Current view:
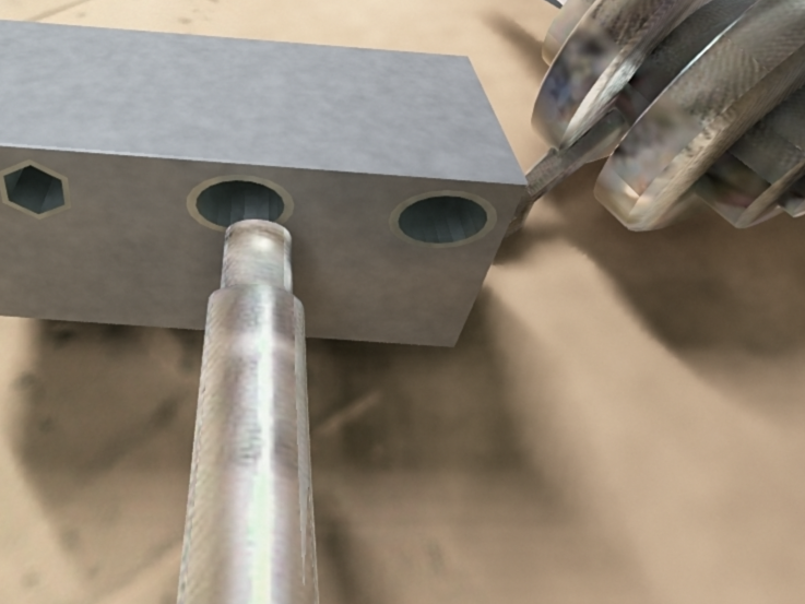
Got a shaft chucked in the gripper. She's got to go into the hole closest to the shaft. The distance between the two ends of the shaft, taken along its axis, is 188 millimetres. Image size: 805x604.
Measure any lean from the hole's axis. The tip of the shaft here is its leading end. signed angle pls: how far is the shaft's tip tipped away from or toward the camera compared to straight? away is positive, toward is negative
-2.1°
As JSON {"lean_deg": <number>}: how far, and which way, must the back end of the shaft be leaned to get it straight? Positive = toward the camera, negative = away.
{"lean_deg": 2.1}
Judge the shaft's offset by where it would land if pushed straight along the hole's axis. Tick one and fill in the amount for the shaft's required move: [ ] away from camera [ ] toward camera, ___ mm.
Toward camera, 2.2 mm
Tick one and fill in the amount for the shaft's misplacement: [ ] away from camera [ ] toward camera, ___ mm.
Away from camera, 2.2 mm
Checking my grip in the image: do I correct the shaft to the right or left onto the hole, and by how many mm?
Left, 3.7 mm
